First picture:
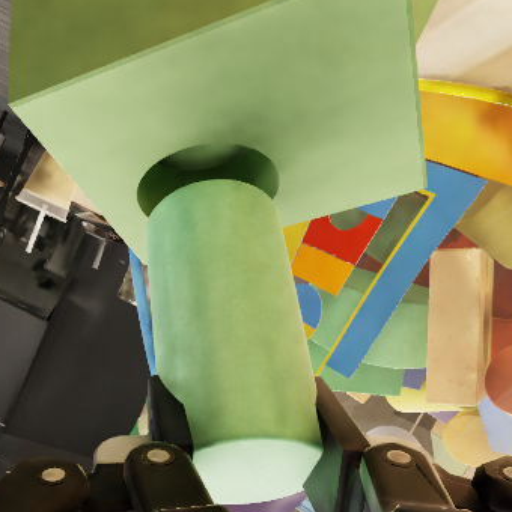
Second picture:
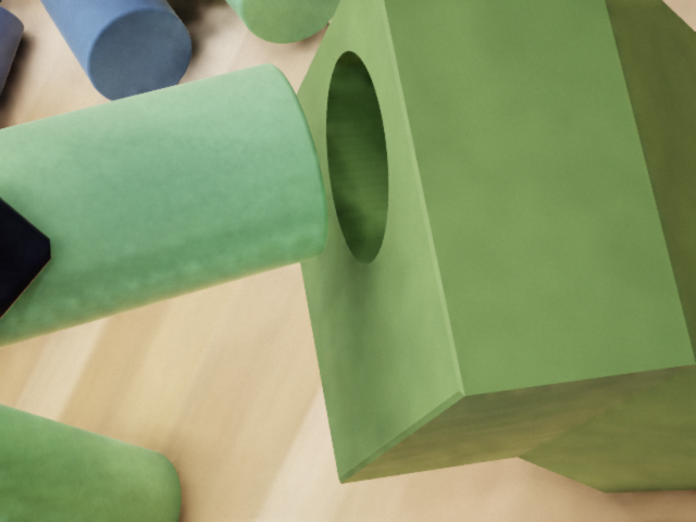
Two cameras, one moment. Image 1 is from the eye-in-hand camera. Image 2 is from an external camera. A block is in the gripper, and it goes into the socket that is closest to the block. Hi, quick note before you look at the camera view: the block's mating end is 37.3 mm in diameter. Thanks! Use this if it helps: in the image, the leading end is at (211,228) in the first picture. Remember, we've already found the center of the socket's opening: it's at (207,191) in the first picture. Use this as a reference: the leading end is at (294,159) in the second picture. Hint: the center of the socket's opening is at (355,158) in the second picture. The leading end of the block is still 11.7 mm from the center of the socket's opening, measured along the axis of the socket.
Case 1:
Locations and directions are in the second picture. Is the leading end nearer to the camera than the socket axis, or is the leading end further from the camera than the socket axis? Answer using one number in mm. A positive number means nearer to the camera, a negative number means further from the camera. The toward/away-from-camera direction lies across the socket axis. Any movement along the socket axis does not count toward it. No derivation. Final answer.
-0.1
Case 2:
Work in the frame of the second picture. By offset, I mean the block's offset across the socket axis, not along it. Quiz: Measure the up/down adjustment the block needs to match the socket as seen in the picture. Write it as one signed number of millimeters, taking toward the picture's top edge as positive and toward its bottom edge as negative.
-0.7 mm
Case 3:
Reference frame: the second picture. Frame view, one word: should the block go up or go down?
down
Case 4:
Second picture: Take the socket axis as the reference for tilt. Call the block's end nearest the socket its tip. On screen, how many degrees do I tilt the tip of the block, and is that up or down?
9°, down
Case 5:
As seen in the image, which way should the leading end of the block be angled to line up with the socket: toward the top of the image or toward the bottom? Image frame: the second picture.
bottom
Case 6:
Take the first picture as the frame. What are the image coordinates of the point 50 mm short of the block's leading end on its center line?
(231,384)
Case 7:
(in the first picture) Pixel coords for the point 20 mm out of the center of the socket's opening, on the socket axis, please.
(214,252)
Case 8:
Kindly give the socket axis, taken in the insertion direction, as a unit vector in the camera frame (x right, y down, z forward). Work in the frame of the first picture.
[-0.05, -0.92, 0.39]
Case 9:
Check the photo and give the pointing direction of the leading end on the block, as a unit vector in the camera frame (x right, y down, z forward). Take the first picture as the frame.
[-0.03, -0.85, 0.53]
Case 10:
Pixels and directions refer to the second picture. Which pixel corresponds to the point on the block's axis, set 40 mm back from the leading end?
(85,214)
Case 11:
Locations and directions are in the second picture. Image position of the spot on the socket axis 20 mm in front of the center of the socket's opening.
(251,167)
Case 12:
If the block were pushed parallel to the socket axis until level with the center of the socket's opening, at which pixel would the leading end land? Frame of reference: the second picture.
(354,154)
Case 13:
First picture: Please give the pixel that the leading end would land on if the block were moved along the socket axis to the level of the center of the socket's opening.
(207,193)
